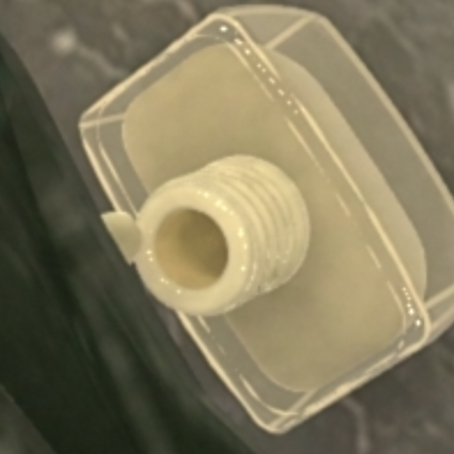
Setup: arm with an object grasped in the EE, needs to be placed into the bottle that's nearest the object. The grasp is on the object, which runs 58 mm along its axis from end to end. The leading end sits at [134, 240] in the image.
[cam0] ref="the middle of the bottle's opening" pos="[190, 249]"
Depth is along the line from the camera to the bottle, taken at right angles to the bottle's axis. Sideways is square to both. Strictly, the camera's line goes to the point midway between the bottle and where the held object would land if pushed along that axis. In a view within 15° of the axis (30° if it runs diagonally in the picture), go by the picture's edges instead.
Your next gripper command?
Swing the object's rear end 7° toward the bottom of the picture, pivoting on its leading end. Shift the object 2.2 mm toward the bottom of the picture and 1.3 mm toward the viewer. Then push it straight in.
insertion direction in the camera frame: [0.45, -0.07, 0.89]
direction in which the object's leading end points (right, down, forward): [0.51, 0.05, 0.86]
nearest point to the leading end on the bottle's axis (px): [158, 262]
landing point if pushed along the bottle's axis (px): [167, 229]
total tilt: 8°
